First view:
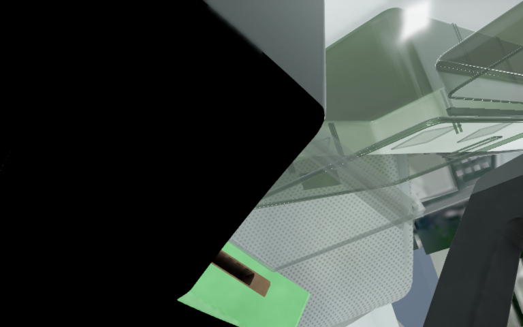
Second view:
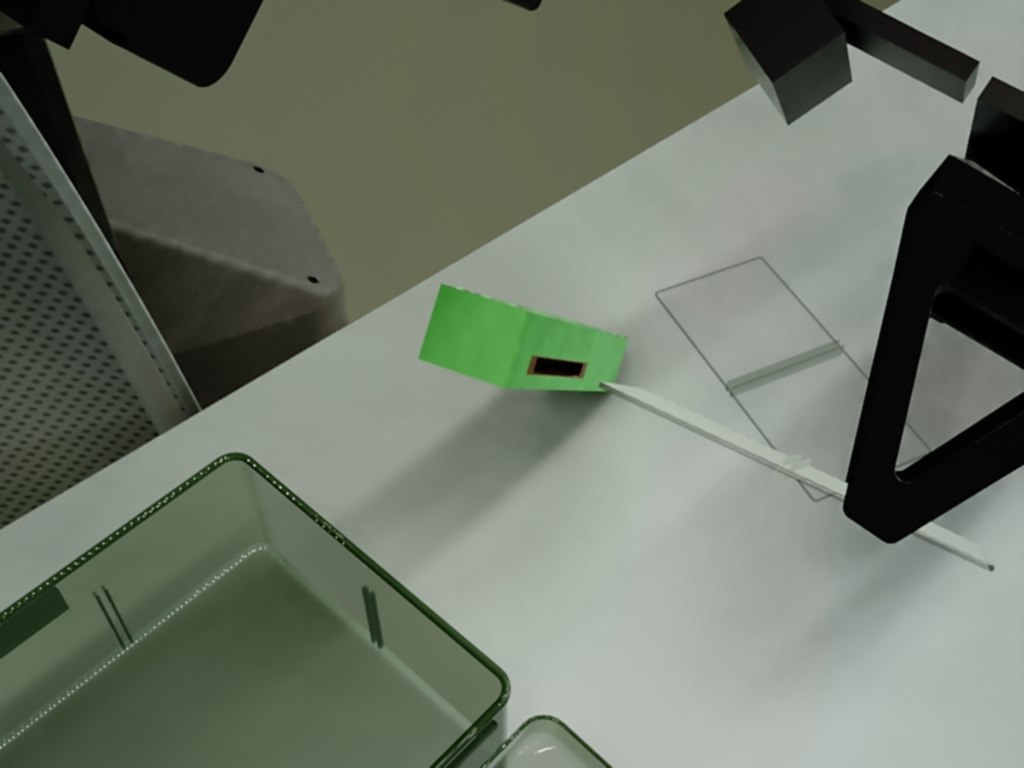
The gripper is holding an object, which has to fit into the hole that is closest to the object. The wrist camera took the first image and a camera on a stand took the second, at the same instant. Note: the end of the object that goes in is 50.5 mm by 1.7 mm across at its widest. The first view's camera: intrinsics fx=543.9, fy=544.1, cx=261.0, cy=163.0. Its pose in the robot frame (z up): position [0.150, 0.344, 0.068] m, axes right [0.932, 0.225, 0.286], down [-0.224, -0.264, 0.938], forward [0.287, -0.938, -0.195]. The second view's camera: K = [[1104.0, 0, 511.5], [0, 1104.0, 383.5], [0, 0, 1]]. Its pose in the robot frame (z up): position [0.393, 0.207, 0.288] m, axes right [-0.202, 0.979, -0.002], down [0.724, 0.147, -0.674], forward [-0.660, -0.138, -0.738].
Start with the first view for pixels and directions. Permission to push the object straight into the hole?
Not yet. Tilt the object's rear end 6 degrees left and 4 degrees down in the image, pivoting on its leading end. Then guide it straight in.
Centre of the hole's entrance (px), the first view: [182, 235]
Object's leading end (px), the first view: [204, 222]
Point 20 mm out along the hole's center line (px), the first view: [205, 220]
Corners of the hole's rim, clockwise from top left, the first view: [112, 181], [254, 273], [249, 285], [103, 193]
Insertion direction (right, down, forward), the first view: [-0.43, 0.31, 0.85]
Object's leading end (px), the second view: [620, 387]
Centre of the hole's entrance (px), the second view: [560, 368]
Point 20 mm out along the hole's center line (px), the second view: [623, 389]
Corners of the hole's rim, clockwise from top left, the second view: [537, 357], [583, 363], [579, 376], [533, 373]
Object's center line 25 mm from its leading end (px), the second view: [698, 423]
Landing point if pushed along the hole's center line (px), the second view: [560, 367]
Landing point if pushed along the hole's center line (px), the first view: [182, 236]

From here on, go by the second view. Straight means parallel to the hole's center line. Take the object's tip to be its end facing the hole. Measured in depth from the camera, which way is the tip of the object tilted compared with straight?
Away from the camera

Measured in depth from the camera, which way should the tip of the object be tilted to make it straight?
Toward the camera
